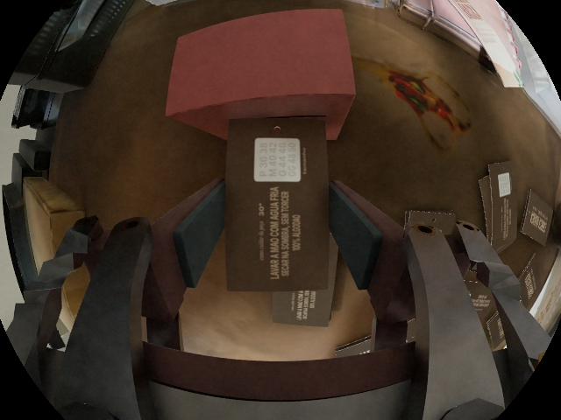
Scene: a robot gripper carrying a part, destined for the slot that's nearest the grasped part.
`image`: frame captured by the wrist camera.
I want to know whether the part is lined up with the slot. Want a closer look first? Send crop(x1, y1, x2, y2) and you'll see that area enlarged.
crop(140, 90, 410, 360)
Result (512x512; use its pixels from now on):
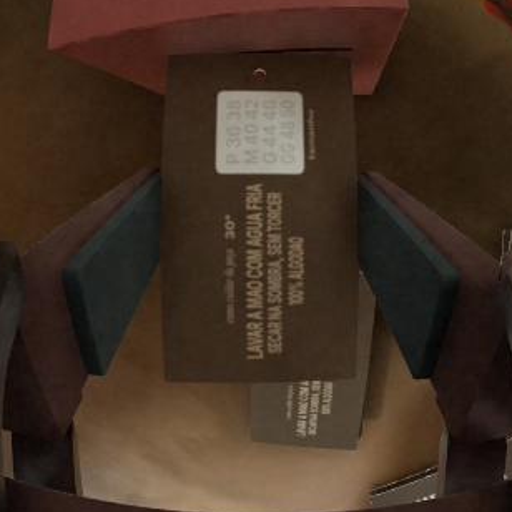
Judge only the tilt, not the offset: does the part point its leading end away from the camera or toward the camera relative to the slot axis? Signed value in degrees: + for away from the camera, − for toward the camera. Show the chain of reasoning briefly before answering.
If it were straight, the part would be seen about 72° from end-on
It's seen about 62° from end-on
Its back end leans 72 - 62 = 10° toward the camera, so its leading end points away from the camera
Answer: 10
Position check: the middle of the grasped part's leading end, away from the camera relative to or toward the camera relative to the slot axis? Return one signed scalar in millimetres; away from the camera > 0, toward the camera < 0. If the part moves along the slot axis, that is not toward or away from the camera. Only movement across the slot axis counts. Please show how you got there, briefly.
Leading end at (260,54), slot at (257,52)
Gap along the axis ≈ 0.5 mm
Pushed straight in, it lands at (260,52)
Its miss has a component of 0.2 px away from the camera
Scale that way ≈ 1.09 px/mm
Offset = 0.2 / 1.09 = 0.2 mm
Answer: 0.2
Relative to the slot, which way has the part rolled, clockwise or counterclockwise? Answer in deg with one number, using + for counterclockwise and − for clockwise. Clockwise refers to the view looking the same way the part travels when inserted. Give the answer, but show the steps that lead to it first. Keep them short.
Across its leading end, its midline runs from (168,55) to (349,58)
Matched to the slot, that would run from (174,64) to (352,49)
So it's rolled about 13° clockwise
Answer: -13
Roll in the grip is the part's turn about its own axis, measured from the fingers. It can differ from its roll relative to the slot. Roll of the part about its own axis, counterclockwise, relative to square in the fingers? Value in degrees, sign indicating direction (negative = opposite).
-2
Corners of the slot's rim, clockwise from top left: (167,59), (353,47), (353,50), (171,62)
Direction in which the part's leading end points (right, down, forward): [0.00, -1.00, 0.04]
